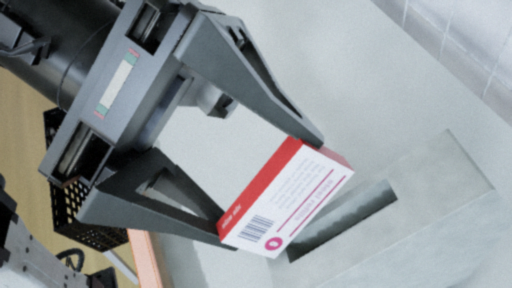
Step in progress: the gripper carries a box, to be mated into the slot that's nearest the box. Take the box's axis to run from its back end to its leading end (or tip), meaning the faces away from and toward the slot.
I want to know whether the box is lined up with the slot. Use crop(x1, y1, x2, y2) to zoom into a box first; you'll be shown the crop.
crop(200, 18, 470, 288)
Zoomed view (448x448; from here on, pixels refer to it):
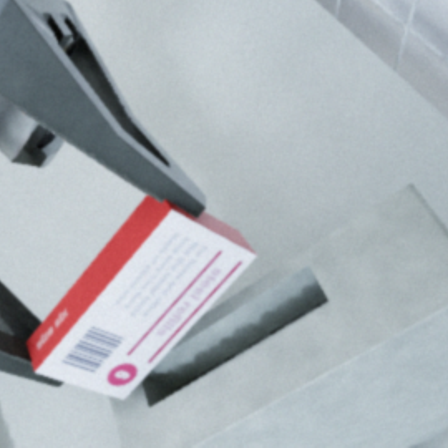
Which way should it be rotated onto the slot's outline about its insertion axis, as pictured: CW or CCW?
CW
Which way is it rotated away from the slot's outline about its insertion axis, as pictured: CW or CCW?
CCW
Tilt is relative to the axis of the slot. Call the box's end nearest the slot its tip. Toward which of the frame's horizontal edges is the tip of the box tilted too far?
Toward the top edge
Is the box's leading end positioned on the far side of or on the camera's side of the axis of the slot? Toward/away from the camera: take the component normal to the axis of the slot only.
Far side
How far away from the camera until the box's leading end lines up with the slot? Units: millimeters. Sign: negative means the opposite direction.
-14
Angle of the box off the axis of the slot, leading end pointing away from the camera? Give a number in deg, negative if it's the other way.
-7
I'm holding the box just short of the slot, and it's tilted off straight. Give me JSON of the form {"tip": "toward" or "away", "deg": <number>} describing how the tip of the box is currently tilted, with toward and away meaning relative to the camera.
{"tip": "toward", "deg": 7}
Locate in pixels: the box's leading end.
(180, 317)
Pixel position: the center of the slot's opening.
(226, 338)
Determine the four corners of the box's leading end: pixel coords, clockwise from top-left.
(238, 230), (258, 255), (124, 400), (112, 370)
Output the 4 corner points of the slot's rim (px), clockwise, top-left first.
(138, 371), (308, 264), (328, 301), (149, 408)
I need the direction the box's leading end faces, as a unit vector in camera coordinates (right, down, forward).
[0.76, 0.37, 0.53]
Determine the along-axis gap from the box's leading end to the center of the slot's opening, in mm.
7 mm
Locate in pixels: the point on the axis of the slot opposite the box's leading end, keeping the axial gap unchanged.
(213, 331)
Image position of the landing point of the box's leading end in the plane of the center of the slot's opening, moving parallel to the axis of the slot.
(192, 325)
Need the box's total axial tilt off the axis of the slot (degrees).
9°
